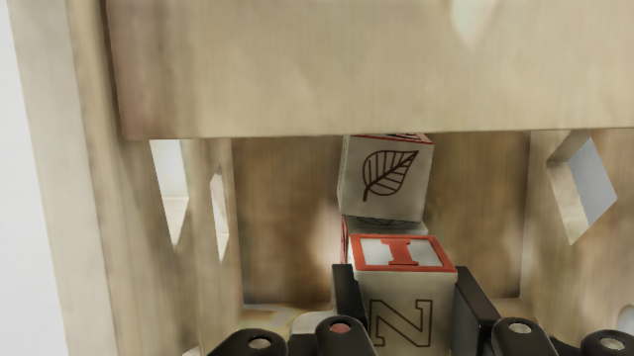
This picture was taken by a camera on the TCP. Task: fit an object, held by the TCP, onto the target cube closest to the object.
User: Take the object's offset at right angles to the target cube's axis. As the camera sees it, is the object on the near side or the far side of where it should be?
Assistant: the near side

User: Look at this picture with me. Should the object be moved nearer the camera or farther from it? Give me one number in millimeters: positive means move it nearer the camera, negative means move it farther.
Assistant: -3.5 mm
